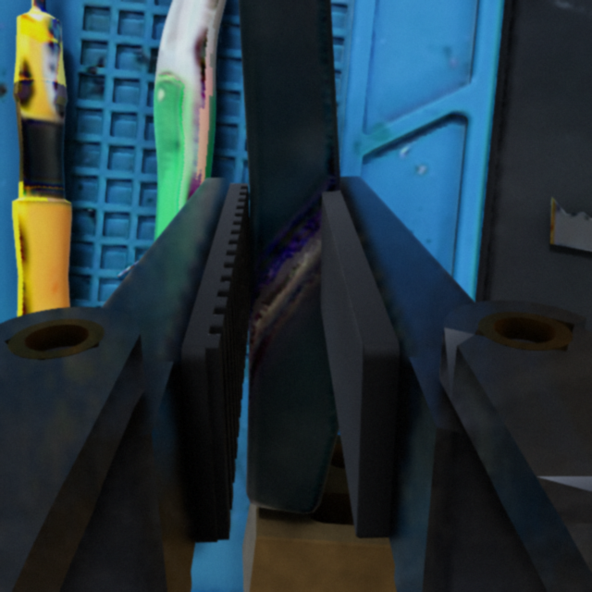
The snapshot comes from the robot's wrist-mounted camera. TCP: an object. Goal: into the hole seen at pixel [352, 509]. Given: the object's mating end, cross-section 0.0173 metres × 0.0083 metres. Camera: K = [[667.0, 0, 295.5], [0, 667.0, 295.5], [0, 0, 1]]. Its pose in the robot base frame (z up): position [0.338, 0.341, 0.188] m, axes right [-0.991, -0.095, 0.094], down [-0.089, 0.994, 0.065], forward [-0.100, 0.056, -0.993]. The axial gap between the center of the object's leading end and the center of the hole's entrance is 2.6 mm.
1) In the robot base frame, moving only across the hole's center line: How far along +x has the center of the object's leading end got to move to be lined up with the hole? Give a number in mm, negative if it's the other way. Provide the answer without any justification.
-13.3
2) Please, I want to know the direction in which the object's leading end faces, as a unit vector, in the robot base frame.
[-0.13, 0.95, -0.29]
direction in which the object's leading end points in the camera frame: [0.01, 0.94, 0.35]
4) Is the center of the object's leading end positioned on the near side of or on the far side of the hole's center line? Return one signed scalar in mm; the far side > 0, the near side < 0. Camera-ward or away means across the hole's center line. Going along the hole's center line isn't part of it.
-5.7
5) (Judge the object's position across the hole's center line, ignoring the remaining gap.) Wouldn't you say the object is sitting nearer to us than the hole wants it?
Yes
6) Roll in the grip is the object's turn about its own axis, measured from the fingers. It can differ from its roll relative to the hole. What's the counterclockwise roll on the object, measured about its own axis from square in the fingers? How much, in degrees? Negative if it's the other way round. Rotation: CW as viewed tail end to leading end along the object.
-2
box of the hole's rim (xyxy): [306, 491, 399, 527]
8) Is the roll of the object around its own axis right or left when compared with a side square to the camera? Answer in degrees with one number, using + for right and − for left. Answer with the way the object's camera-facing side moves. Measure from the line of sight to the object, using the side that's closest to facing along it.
-2
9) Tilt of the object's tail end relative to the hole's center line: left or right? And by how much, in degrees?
8° left
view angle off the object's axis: 52°
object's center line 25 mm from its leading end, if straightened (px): (306, 394)
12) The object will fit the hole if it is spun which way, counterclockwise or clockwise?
counterclockwise
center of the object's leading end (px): (291, 504)
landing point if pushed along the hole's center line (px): (289, 515)
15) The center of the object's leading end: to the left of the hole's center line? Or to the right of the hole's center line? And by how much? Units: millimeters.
12.4 mm left
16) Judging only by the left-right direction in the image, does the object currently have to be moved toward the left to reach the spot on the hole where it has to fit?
No
